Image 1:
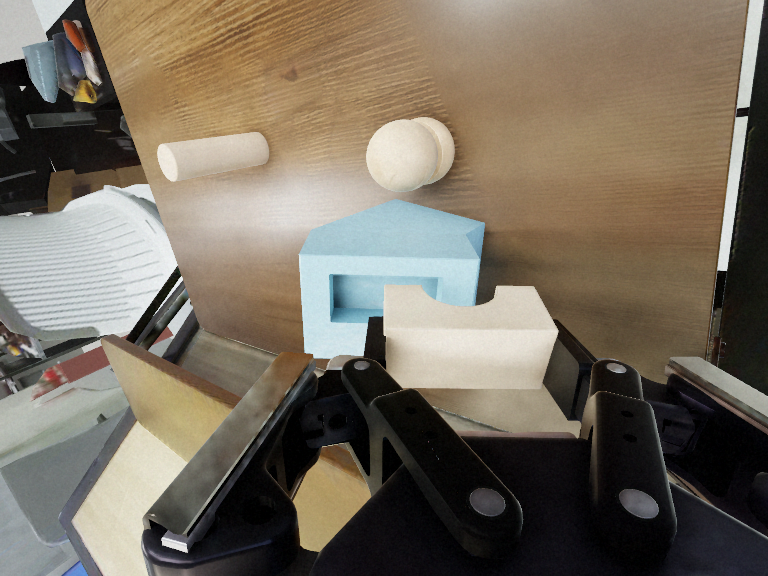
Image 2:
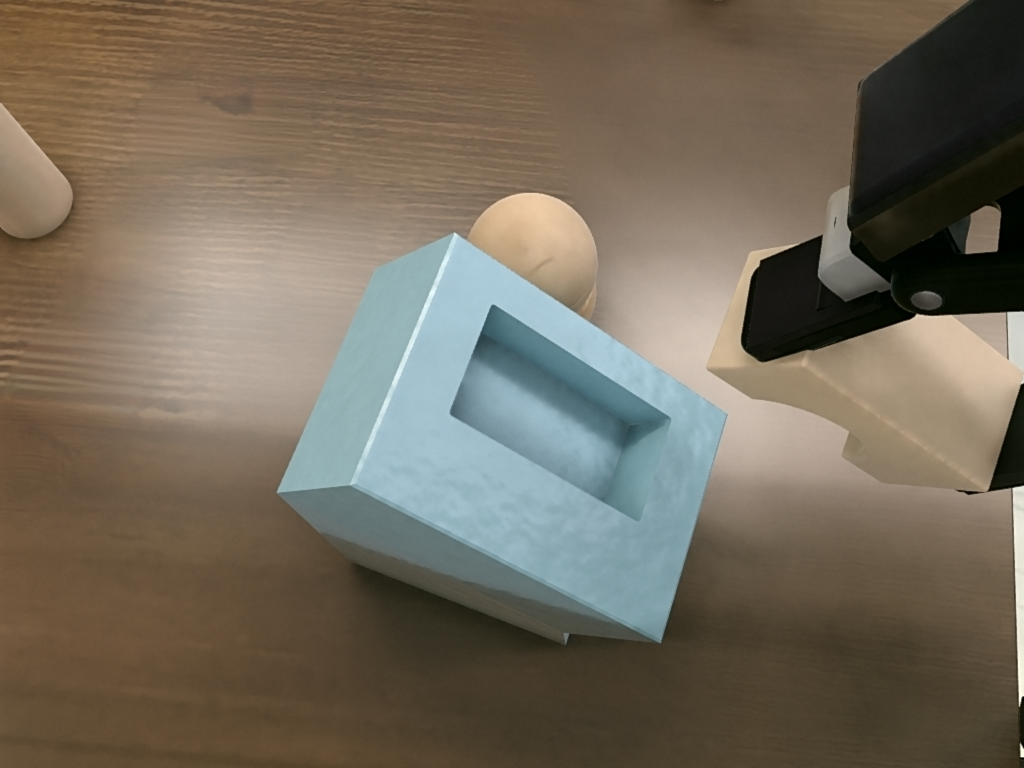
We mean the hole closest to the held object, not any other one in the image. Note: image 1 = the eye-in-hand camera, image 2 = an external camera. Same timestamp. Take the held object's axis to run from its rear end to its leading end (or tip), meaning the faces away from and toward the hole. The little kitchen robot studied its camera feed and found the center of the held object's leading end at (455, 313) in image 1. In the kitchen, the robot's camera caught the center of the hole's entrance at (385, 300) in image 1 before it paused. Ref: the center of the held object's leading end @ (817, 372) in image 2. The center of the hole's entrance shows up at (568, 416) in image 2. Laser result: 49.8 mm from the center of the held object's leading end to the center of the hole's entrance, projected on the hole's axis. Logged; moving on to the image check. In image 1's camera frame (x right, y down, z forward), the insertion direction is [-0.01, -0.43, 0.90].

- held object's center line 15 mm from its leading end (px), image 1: (460, 336)
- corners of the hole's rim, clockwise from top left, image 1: (328, 274), (443, 277), (438, 325), (330, 322)
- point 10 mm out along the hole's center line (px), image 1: (385, 309)
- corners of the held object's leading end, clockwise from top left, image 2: (748, 250), (918, 374), (881, 484), (703, 369)
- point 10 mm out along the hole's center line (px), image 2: (592, 412)
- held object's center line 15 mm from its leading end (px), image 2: (869, 370)
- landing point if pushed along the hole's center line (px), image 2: (671, 396)
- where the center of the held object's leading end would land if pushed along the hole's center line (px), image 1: (440, 267)
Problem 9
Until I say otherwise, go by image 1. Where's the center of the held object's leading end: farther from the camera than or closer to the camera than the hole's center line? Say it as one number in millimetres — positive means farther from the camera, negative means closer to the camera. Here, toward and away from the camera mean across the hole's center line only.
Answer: -14.3
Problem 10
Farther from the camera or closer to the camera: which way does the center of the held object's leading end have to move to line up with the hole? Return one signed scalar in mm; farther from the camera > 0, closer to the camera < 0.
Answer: +14.3
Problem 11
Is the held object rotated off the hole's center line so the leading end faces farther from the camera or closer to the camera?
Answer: closer
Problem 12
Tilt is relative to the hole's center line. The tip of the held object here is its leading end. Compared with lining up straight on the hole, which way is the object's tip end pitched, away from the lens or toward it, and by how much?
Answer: Toward the lens, 7.1°
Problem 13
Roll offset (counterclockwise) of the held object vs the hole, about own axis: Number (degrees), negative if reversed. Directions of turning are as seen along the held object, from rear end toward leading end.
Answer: +1.2
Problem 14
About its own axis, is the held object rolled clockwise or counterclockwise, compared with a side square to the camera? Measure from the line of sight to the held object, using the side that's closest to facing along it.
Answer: clockwise
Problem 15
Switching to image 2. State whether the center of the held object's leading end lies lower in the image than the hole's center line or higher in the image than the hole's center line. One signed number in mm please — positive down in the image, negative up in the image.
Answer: -0.9
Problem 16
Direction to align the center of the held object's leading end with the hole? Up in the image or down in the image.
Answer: down
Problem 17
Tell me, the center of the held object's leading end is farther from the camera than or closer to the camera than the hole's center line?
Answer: farther
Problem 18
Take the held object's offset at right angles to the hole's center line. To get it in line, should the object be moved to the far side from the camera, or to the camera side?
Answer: To the camera side, 35.2 mm.
